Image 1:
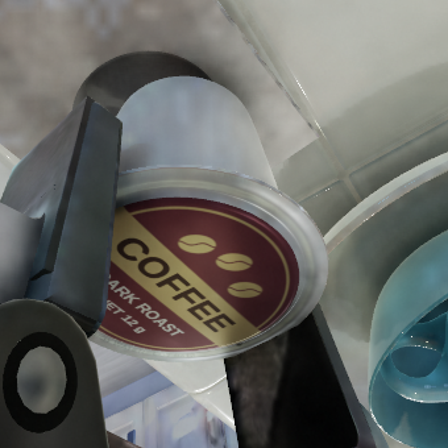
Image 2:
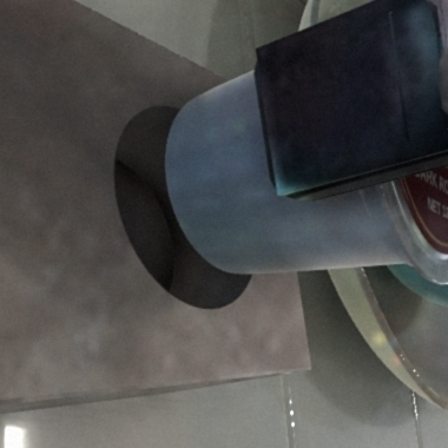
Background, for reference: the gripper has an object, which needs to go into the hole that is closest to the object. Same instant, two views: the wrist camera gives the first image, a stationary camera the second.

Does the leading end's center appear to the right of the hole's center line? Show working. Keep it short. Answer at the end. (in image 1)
Leading end at (183, 135), hole at (149, 123)
Gap along the axis ≈ 2.1 mm
Pushed straight in, it lands at (183, 131)
Its miss has a component of 33.0 px right
Scale that way ≈ 3.65 px/mm
Offset = 33.0 / 3.65 = 9.0 mm
Answer: Yes

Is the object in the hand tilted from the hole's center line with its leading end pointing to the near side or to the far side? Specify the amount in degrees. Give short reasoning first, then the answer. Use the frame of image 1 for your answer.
If it were straight, the object would be seen about 31° from end-on
It's seen about 34° from end-on
Its rear end leans 34 - 31 = 3° to the far side, so its leading end points to the near side
Answer: Near side, 3°

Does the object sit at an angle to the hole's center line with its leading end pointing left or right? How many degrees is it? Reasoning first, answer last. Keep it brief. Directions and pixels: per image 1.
Leading end at (183, 135)
30 mm back along its center line: (182, 217)
If it were straight, that would be at (194, 210)
The difference has a component of 13.0 px left
At about 4.85 px/mm, that's 13.0 / 4.85 = 2.7 mm
Its rear end leans asin(2.7 / 30) = 5° that way, so its leading end points right
Answer: Right, 5°

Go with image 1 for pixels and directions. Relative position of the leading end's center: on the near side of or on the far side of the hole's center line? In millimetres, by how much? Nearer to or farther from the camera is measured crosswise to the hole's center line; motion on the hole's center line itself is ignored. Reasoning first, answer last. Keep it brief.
Image 1: leading end at (183, 135), hole at (149, 123)
Image 2: leading end at (224, 186), hole at (194, 207)
Let g be the gap along the axis, d the offset away from image 1's camera, and s the offset to the right in image 1
s ≈ 9.0 mm
In image 1 it looks 3.3 mm out along the axis: 0.49 g + 0.87 d - 0.07 s = 3.3
In image 2 it looks 7.4 mm out along the axis: 0.79 g + 0.32 d + 0.52 s = 7.4
Solving: g = 2.1 mm, d = 3.3 mm
Answer: Far side, 3.3 mm
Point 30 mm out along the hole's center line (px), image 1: (149, 194)
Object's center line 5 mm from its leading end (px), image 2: (243, 181)
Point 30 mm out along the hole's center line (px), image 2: (323, 160)
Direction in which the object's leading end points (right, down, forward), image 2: [-0.83, 0.10, 0.54]
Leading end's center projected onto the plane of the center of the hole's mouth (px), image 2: (217, 189)

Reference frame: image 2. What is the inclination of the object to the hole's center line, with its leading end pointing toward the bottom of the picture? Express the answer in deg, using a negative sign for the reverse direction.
-5

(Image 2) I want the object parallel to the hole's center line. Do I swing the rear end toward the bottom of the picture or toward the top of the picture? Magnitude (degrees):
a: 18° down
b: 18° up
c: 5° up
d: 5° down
c

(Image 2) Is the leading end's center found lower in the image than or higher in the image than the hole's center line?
Higher

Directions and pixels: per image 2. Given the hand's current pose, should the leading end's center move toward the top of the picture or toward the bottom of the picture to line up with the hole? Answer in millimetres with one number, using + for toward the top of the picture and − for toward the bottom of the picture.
-1.9
